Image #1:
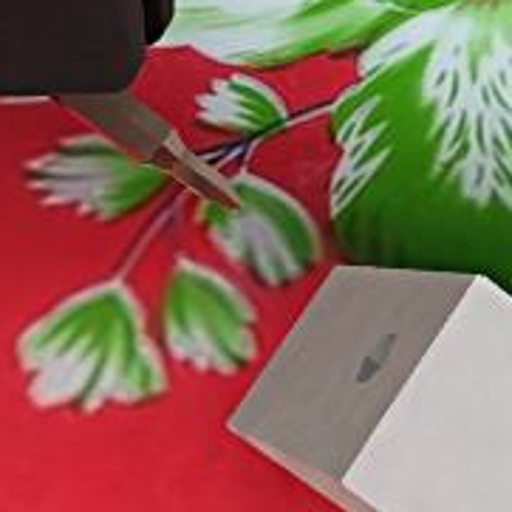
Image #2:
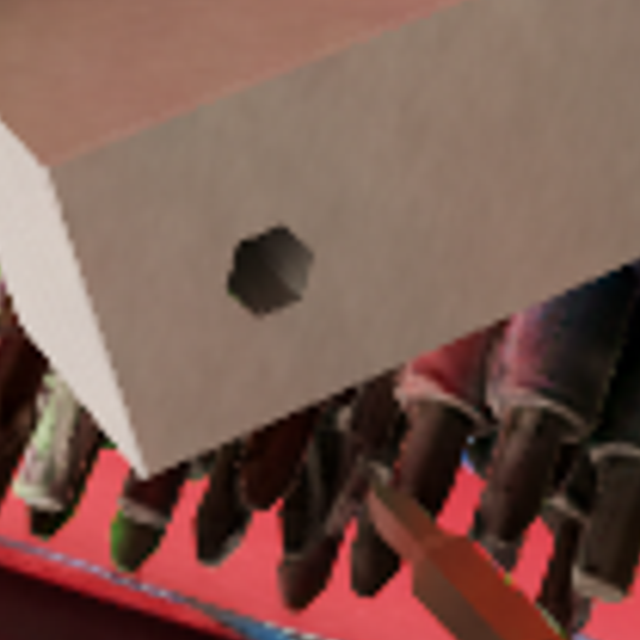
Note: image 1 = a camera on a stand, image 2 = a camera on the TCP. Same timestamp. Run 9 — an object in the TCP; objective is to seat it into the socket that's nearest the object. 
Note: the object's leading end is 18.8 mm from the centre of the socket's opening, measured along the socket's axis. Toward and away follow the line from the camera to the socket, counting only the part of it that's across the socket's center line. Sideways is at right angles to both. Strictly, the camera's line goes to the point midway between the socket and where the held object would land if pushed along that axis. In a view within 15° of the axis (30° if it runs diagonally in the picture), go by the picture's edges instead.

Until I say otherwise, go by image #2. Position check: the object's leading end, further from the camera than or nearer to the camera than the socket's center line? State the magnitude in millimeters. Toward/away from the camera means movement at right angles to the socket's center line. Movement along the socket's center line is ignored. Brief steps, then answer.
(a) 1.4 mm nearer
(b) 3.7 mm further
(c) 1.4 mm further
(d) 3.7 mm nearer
Image #2: leading end at (374, 490), socket at (270, 271)
Image #1: leading end at (241, 207), socket at (376, 358)
Let g be the gap along the axis, d the offset away from image #2's camera, and s the offset to the right in image #2
s ≈ -4.1 mm
In image #2 it looks 11.8 mm out along the axis: 0.57 g + 0.82 d + 0.02 s = 11.8
In image #1 it looks 17.1 mm out along the axis: 0.95 g + 0.16 d + 0.26 s = 17.1
Solving: g = 18.9 mm, d = 1.4 mm
Final answer: c
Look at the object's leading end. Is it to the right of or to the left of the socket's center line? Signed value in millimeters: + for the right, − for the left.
-4.1
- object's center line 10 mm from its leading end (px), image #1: (147, 138)
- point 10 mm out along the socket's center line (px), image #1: (290, 294)
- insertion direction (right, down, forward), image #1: [0.76, 0.60, 0.25]
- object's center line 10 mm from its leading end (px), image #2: (460, 583)
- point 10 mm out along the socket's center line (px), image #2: (343, 346)
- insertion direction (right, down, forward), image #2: [-0.48, -0.51, 0.72]
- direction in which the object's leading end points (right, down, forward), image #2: [-0.48, -0.50, 0.72]
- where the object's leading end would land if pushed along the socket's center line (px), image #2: (233, 337)
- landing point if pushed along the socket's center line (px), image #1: (407, 332)
